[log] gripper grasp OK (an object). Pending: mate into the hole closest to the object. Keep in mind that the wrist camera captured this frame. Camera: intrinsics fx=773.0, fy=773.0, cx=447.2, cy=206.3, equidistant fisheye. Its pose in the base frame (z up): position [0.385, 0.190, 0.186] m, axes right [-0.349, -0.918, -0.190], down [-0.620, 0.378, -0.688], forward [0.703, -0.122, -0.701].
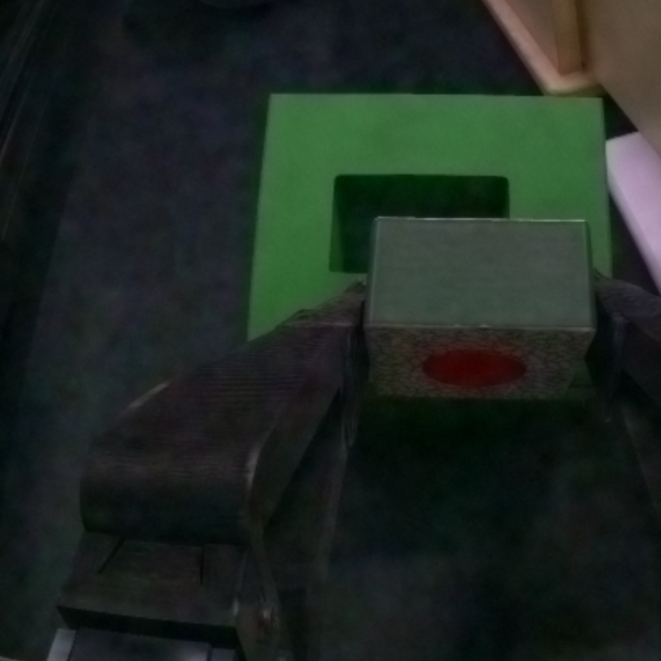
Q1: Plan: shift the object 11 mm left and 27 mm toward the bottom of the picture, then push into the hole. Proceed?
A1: No. That move goes the wrong way. Swing the object's back end 12 deg toward the bottom of the picture, pivoting on its leading end. Shift the object 11 mm left and 27 mm toward the top of the picture. Then guide it straight in.

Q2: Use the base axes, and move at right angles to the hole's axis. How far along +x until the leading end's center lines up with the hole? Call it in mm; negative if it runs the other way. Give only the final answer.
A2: +26

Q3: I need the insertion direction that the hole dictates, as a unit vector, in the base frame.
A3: [0.47, 0.00, -0.88]

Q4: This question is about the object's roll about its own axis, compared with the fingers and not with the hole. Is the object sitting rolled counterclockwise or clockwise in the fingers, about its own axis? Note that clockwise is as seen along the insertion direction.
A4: Clockwise

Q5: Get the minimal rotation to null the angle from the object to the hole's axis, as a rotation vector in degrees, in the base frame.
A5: [-5, -11, -2]

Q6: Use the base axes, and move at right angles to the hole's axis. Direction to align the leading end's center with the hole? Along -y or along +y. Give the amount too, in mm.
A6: -y, 1 mm

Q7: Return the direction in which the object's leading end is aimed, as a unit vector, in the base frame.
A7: [0.29, 0.09, -0.95]

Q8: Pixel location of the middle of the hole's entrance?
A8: (420,224)

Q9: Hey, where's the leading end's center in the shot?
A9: (470,349)

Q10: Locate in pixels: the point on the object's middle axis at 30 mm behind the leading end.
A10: (475,288)

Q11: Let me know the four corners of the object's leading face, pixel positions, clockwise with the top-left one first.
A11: (381,298), (559,302), (563,400), (375,396)

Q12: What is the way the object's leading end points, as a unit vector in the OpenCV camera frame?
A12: [-0.01, 0.51, 0.86]

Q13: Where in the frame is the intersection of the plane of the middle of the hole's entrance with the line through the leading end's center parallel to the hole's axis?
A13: (469,351)

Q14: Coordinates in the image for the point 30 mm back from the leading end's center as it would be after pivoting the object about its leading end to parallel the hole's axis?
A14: (475,324)

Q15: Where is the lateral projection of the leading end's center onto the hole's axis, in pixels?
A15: (419,220)

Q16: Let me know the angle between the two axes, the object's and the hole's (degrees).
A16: 12 deg
